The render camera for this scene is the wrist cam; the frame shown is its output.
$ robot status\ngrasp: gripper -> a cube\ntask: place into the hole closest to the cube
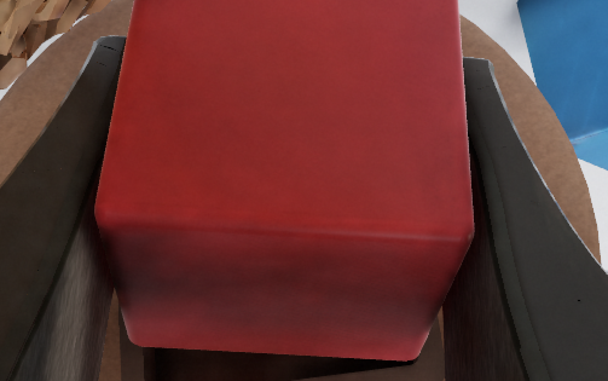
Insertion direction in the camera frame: [-0.01, 0.38, 0.92]
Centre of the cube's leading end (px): (282, 226)
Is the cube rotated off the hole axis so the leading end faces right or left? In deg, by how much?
Left, 4.4°
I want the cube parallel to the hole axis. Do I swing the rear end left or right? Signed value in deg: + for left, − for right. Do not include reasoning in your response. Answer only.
4.4
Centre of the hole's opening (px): (271, 244)
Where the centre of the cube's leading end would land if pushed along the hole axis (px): (284, 245)
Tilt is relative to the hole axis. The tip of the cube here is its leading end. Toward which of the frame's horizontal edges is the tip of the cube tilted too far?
Toward the bottom edge
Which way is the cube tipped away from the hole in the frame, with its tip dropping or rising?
dropping
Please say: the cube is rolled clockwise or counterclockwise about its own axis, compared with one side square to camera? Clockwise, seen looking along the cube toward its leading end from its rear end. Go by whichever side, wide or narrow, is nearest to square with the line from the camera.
Counterclockwise
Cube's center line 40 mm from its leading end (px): (294, 105)
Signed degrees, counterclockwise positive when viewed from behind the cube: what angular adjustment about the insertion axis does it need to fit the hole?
+9.2
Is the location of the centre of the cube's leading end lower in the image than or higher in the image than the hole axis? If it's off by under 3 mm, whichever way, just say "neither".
neither
